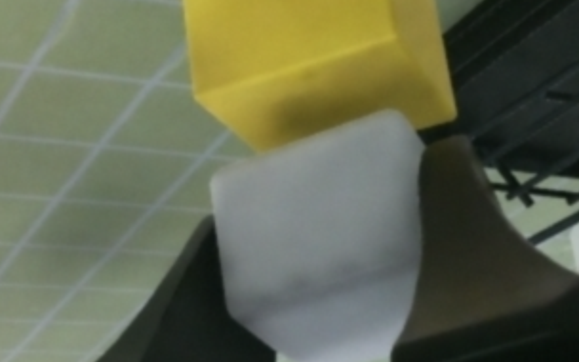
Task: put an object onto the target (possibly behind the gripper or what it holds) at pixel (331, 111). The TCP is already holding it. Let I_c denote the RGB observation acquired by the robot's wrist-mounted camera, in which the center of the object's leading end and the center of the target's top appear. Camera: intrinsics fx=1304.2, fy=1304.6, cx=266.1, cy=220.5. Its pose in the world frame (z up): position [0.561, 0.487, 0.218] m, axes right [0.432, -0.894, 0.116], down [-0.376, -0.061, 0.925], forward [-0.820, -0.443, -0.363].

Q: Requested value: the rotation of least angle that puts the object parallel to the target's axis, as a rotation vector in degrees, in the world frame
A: [2, -6, 0]
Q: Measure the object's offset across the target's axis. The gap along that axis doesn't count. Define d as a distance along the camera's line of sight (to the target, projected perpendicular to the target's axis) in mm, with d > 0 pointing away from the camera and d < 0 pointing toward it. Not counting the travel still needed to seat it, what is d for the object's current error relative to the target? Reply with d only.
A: 6.0
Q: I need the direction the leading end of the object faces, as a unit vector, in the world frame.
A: [-0.11, -0.03, -0.99]
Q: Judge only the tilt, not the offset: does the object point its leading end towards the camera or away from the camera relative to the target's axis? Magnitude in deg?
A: 6° away
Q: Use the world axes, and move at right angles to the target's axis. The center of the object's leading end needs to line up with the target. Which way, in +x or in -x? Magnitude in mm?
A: 5.4 mm +x
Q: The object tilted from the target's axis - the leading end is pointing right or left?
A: left
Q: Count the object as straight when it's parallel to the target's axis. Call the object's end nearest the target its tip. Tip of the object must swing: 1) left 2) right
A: 2
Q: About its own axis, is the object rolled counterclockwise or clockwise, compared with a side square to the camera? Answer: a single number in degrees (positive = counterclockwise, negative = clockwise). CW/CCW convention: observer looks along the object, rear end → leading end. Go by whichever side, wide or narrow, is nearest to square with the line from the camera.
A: +16
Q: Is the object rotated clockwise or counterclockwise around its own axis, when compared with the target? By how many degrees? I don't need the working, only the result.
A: 0°
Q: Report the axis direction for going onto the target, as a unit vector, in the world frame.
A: [0.00, 0.00, -1.00]
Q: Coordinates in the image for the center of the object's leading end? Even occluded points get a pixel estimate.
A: [337, 177]
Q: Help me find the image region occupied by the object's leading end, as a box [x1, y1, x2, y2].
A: [205, 98, 459, 243]
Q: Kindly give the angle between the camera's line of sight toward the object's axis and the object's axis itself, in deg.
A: 61
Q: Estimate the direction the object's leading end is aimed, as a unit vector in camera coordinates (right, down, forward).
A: [-0.14, -0.87, 0.47]
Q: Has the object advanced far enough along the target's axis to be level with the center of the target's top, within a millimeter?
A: no
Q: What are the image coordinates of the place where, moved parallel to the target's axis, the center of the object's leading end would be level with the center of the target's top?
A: [330, 127]
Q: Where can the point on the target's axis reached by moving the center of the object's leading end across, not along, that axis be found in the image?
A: [338, 162]
